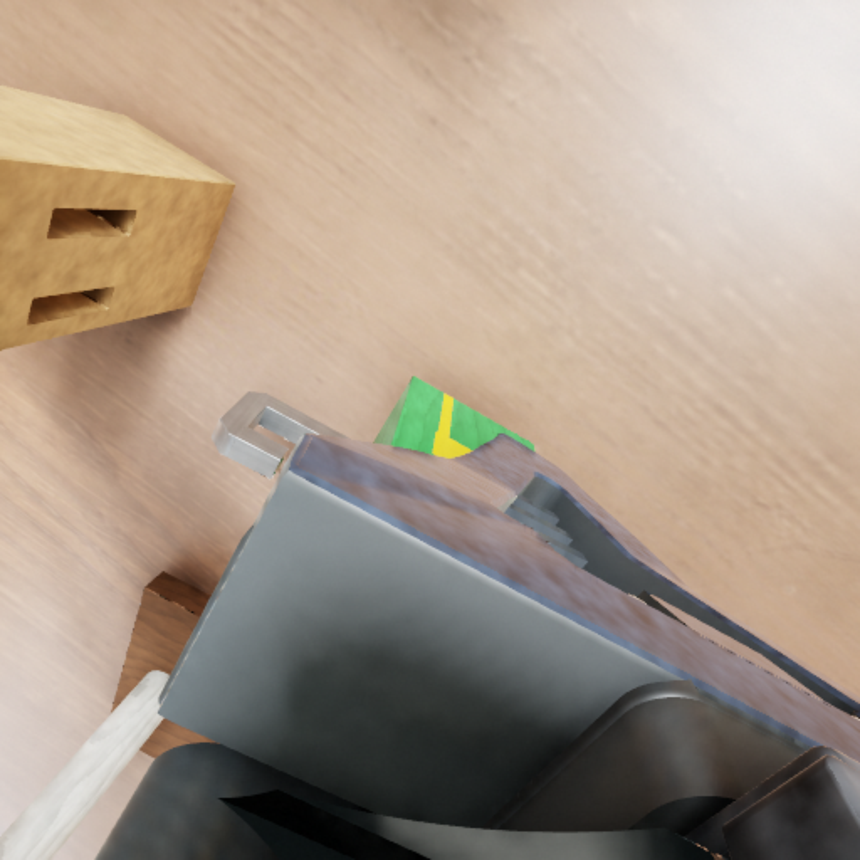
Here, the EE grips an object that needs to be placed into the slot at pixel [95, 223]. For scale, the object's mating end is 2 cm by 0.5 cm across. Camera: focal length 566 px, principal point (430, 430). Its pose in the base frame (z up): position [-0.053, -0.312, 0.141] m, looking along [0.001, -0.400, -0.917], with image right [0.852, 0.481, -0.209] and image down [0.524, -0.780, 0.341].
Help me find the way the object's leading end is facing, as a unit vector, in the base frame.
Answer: [-0.99, 0.02, 0.15]
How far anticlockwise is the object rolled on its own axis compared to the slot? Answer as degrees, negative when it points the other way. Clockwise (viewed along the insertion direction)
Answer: 0
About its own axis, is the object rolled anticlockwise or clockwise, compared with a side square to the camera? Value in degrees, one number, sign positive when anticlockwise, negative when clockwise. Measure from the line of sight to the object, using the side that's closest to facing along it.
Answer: 32
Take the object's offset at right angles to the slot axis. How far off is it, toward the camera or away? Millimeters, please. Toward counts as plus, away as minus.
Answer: -6.2 mm
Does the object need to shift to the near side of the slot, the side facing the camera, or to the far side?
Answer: near
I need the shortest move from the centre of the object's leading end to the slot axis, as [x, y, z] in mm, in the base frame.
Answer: [0.0, 18.2, -2.7]
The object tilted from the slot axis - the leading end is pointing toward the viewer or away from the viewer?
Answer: Toward
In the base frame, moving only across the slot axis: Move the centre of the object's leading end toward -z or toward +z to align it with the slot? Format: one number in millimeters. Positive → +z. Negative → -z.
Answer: -2.7
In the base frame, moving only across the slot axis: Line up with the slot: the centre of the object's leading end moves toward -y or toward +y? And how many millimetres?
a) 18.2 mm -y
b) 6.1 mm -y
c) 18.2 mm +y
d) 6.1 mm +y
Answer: c
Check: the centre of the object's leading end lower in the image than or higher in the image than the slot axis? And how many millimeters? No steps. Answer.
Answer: 17.4 mm lower
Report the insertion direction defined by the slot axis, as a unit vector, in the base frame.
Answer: [-1.00, 0.00, 0.00]
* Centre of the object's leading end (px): (230, 413)
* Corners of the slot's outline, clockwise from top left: (53, 207), (137, 210), (129, 236), (46, 239)
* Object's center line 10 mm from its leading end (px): (276, 437)
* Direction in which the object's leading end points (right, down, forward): [-0.86, -0.48, -0.15]
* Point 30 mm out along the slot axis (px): (232, 307)
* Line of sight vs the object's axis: 81°
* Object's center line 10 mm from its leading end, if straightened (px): (273, 440)
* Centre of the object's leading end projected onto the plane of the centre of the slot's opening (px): (62, 310)
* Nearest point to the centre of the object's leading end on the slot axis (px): (271, 331)
